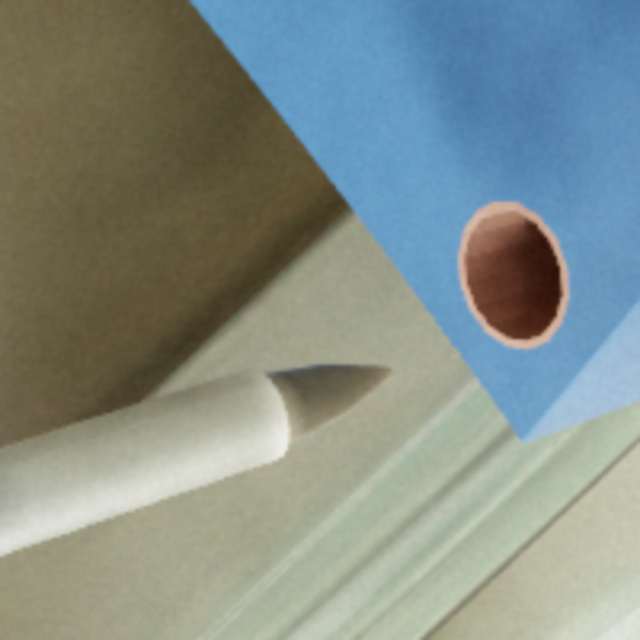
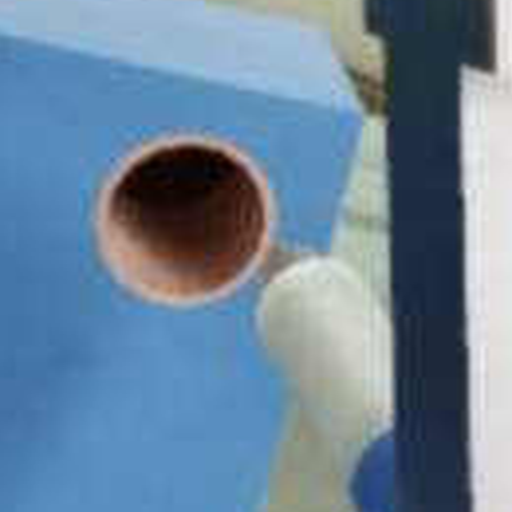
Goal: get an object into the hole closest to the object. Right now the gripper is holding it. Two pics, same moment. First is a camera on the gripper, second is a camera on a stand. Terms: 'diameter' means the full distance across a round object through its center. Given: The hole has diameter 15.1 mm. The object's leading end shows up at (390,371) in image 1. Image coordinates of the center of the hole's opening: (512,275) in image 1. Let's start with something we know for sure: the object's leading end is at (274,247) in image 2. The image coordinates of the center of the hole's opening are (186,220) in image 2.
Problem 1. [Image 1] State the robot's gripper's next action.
Swing the object's tail end 8° toward the camera, pivoting on its leading end. Move the object 6.5 mm up in the image and 3.2 mm toward the camera. Then push it straight in.
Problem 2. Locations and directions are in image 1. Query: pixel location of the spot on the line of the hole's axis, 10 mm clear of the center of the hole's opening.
(452,291)
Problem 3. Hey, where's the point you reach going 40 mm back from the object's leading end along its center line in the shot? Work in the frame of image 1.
(68,479)
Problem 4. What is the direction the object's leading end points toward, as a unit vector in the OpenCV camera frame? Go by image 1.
[0.90, -0.30, 0.32]
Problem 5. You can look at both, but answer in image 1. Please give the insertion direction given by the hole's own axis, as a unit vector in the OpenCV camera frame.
[0.86, -0.27, 0.44]
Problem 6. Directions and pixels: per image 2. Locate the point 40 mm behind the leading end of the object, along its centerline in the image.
(378,419)
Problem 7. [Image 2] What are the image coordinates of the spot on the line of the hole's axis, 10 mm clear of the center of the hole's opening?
(193,248)
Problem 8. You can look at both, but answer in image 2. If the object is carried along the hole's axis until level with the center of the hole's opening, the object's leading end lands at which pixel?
(255,191)
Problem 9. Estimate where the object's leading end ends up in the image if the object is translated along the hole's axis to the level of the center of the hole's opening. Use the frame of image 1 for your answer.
(509,334)
